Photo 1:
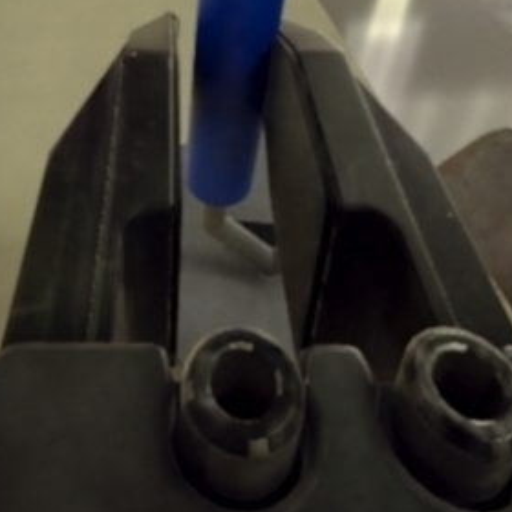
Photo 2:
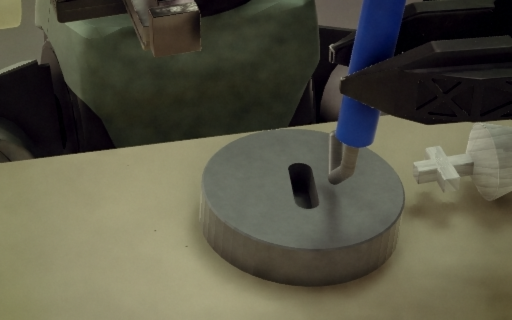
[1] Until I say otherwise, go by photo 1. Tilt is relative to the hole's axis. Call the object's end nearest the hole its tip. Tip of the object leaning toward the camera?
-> No
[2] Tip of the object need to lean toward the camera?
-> Yes
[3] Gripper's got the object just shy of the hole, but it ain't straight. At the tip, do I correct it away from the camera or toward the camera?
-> Toward
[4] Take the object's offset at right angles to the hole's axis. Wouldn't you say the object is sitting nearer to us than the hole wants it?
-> Yes
